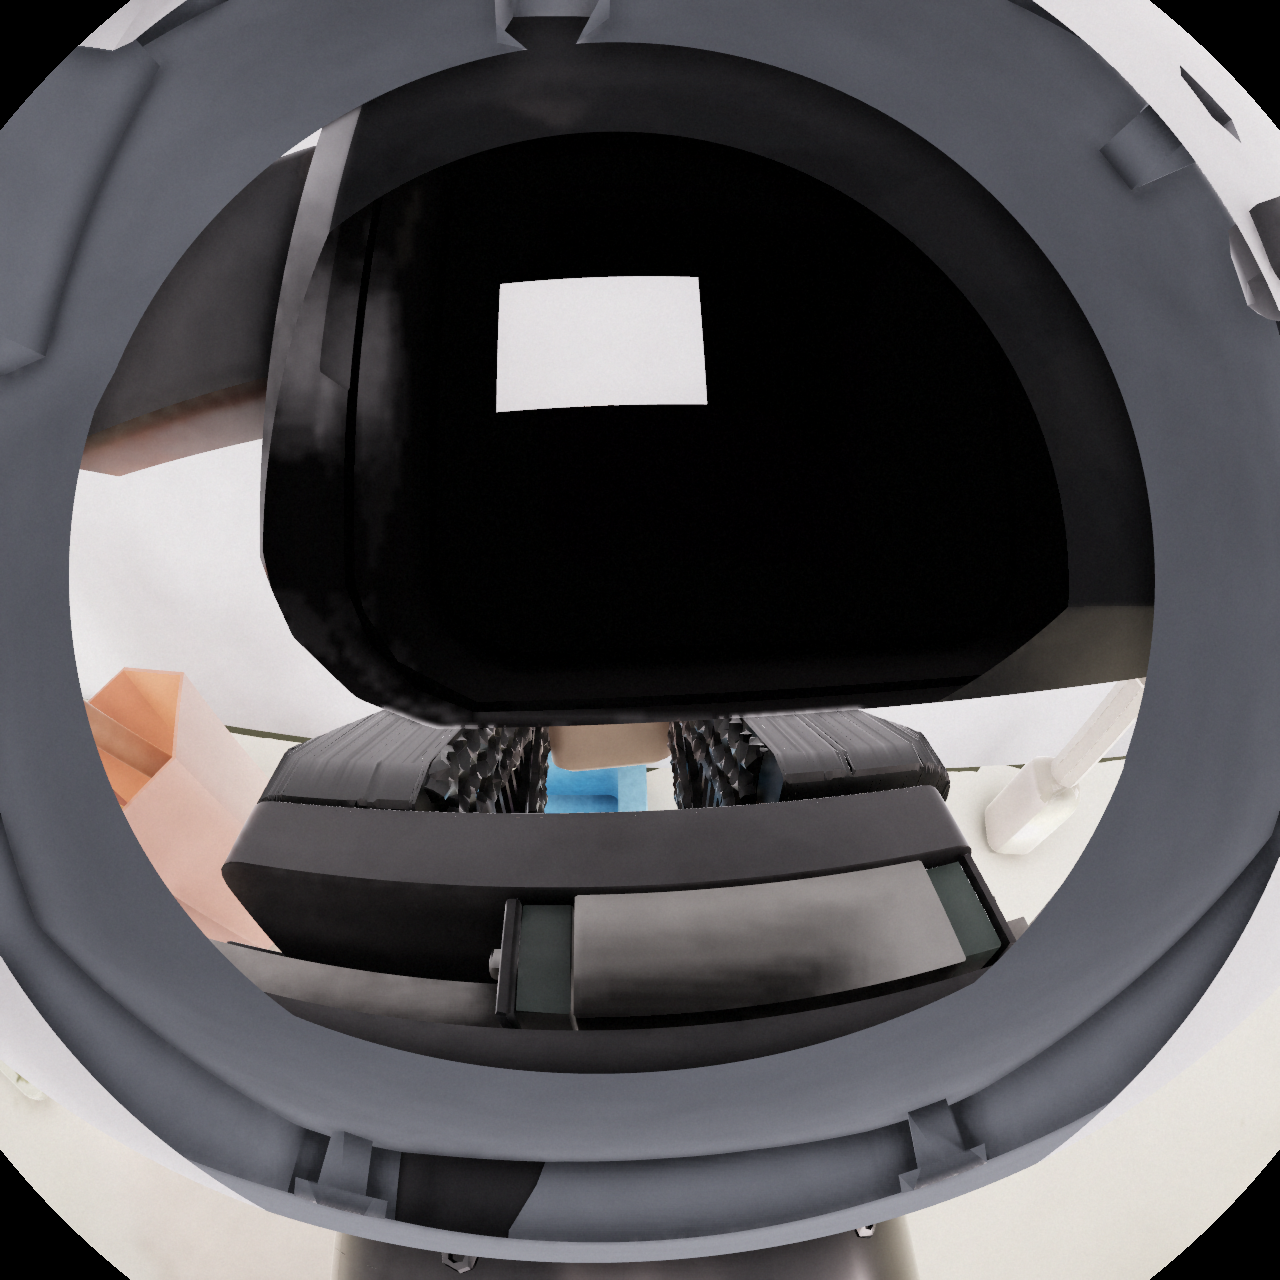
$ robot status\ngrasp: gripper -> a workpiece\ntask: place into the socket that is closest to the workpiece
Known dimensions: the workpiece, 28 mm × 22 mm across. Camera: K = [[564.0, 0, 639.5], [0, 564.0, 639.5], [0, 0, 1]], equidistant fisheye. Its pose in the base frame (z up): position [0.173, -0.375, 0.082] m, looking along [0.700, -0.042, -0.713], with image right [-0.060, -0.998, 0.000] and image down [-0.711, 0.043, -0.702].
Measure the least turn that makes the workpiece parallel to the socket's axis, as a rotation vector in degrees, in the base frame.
[0, -12, 0]
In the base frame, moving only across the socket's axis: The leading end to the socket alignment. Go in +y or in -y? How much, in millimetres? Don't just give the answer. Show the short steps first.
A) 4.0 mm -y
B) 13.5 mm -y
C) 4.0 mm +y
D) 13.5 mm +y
Move right ≈ -13.2 mm, along [0.12, -0.99, 0.00]
Move away from the camera ≈ 3.5 mm, along [0.99, 0.12, 0.00]
y: -13.2 × -0.99 + 3.5 × 0.12 = 13.5 mm
Answer: D
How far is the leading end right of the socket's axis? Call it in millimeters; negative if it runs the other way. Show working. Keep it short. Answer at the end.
Leading end at (610, 739), socket at (567, 795)
Gap along the axis ≈ 30.7 mm
Pushed straight in, it lands at (614, 800)
Its miss has a component of 46.1 px right
Scale that way ≈ 3.48 px/mm
Offset = 46.1 / 3.48 = 13.2 mm
Answer: +13.2
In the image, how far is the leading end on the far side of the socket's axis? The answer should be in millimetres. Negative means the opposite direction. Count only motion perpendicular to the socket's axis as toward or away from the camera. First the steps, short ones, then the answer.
Leading end at (610, 739), socket at (567, 795)
Gap along the axis ≈ 30.7 mm
Pushed straight in, it lands at (614, 800)
Its miss has a component of 10.7 px towards the camera
Scale that way ≈ 3.02 px/mm
Offset = 10.7 / 3.02 = 3.5 mm
Answer: -3.5
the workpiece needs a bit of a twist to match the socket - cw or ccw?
cw
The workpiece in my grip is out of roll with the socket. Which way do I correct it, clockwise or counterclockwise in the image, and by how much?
Clockwise, by 7°.
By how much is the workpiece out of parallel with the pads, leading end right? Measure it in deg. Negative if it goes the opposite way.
+1
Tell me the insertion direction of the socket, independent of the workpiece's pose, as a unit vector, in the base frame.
[0.00, 0.00, -1.00]
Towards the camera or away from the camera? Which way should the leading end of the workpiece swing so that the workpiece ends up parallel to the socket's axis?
away
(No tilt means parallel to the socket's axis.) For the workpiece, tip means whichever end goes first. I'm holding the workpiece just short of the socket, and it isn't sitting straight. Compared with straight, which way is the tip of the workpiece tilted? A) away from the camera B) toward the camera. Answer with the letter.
B
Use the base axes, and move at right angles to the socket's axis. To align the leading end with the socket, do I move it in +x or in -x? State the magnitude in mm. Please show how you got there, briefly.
Move right ≈ -13.2 mm, along [0.12, -0.99, 0.00]
Move away from the camera ≈ 3.5 mm, along [0.99, 0.12, 0.00]
x: -13.2 × 0.12 + 3.5 × 0.99 = 1.9 mm
Answer: +x, 1.9 mm
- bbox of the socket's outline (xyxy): [514, 761, 618, 832]
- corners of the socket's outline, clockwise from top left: (521, 761), (618, 761), (618, 832), (514, 831)
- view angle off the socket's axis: 29 degrees
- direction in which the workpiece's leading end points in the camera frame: [0.01, 0.83, 0.55]
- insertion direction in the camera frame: [0.00, 0.70, 0.71]
